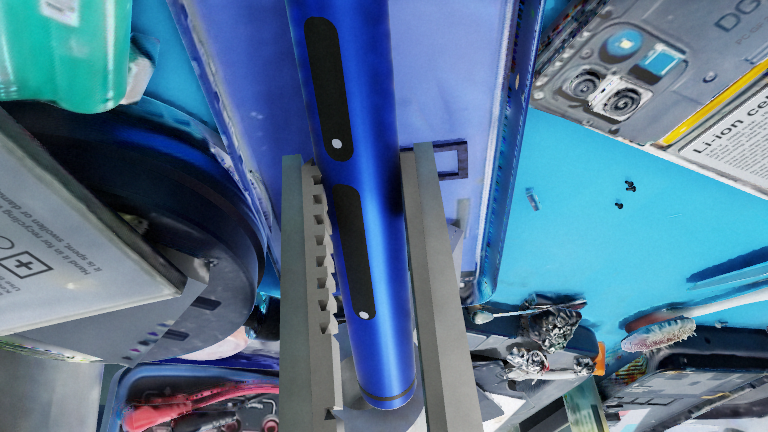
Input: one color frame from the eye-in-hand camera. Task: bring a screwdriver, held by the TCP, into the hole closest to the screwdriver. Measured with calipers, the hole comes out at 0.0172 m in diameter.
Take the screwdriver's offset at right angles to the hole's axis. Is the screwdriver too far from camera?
No
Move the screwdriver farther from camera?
Yes
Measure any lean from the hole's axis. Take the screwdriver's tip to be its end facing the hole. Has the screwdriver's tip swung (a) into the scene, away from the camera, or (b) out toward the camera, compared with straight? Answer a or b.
b
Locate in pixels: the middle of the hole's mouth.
(361, 381)
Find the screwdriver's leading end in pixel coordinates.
(388, 386)
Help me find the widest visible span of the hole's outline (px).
59 px
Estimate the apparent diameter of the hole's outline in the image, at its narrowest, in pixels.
56 px
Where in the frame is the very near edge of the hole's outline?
(367, 409)
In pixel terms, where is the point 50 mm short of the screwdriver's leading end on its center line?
(372, 265)
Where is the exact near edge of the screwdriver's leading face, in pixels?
(394, 411)
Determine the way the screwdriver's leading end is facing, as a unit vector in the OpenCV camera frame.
[0.08, 0.75, 0.66]
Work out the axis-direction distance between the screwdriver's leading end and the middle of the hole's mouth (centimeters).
0.4 cm
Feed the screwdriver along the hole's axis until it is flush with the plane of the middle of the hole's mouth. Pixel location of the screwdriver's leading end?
(388, 391)
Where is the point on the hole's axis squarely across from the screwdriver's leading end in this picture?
(360, 375)
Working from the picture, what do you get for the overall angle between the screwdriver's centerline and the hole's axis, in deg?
12.7°
